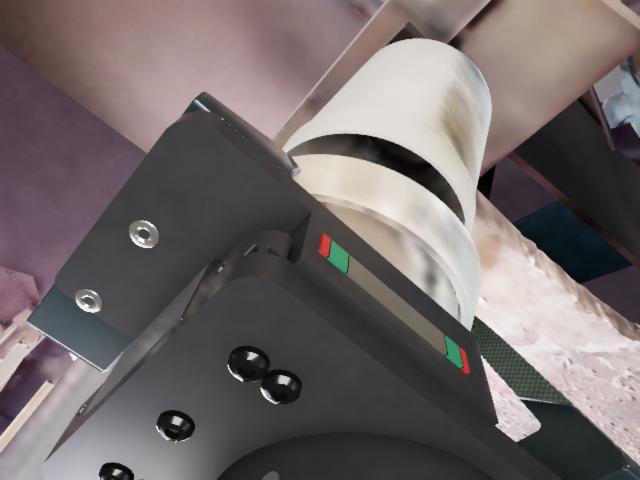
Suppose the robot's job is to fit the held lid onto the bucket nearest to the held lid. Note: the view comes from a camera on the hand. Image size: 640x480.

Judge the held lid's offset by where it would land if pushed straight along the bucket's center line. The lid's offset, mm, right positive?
0.9 mm
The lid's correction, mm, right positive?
-0.9 mm
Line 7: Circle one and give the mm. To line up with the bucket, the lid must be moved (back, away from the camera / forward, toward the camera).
Back, away from the camera, 9.1 mm
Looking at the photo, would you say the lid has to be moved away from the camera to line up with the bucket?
Yes
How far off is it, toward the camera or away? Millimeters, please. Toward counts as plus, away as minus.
+9.1 mm
